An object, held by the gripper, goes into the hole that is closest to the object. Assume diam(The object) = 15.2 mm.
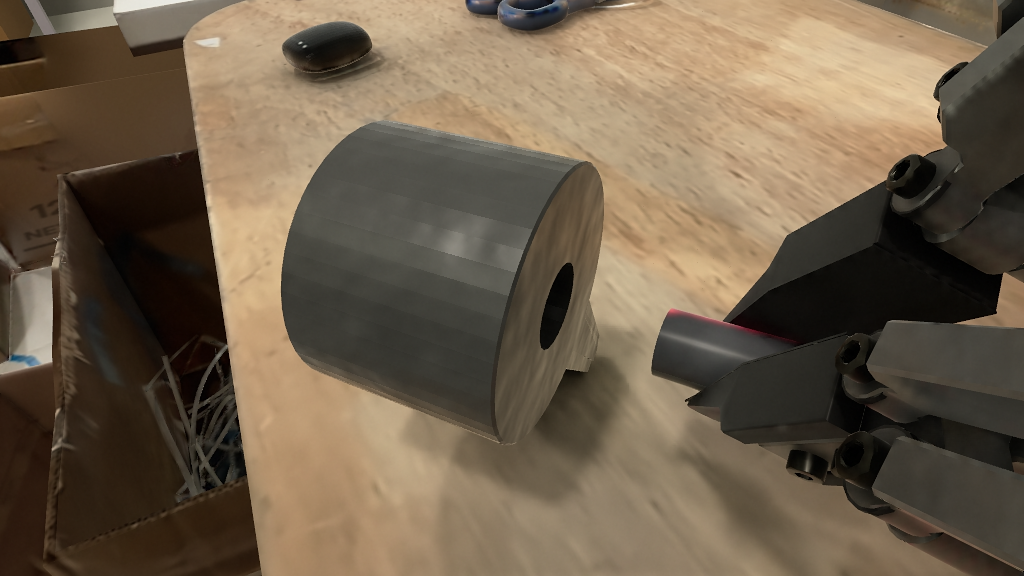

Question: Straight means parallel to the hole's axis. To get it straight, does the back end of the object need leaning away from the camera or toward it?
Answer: Away from the camera
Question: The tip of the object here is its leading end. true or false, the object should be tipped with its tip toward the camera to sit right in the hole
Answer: true
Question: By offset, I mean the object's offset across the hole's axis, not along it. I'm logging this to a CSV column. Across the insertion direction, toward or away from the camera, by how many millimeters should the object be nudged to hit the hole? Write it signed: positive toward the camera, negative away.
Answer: 3.6
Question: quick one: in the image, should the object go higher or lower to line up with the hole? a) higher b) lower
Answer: a
